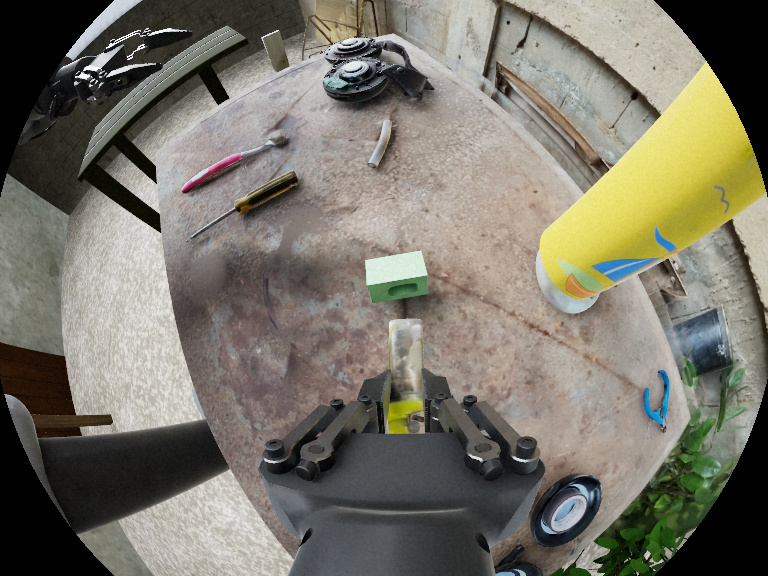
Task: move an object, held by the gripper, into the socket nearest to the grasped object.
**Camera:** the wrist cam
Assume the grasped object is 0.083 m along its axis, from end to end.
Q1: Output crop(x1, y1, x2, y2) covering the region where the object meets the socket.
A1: crop(240, 200, 480, 440)
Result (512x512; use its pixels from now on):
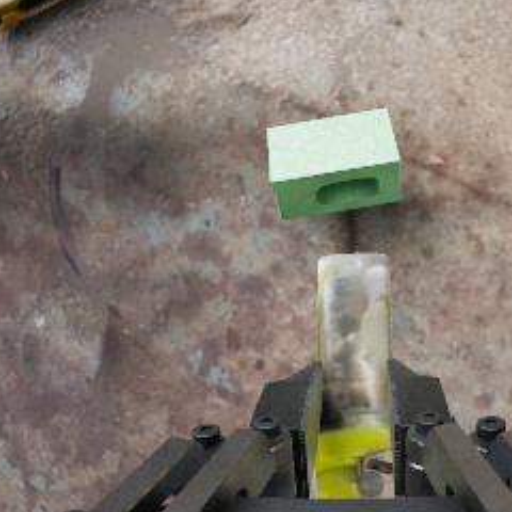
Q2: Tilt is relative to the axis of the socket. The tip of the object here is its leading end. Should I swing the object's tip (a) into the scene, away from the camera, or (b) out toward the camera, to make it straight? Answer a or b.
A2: a
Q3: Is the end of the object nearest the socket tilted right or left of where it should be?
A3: right
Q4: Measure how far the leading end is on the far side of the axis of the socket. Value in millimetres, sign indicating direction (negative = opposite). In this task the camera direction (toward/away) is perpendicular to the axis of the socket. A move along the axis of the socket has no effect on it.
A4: 0.2
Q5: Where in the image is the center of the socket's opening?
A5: (348, 191)
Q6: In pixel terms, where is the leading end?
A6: (352, 259)
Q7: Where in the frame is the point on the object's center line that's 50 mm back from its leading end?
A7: (356, 399)
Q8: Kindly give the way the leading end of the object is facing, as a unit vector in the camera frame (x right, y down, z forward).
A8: [0.01, -0.81, 0.59]
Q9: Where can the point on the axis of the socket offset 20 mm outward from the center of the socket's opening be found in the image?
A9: (355, 234)
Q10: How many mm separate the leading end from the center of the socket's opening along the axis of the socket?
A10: 30.5 mm
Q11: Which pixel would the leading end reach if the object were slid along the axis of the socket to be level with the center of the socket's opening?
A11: (341, 193)
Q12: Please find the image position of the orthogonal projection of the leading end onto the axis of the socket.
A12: (359, 258)
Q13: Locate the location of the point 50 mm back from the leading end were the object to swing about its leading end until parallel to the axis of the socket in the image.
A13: (372, 394)
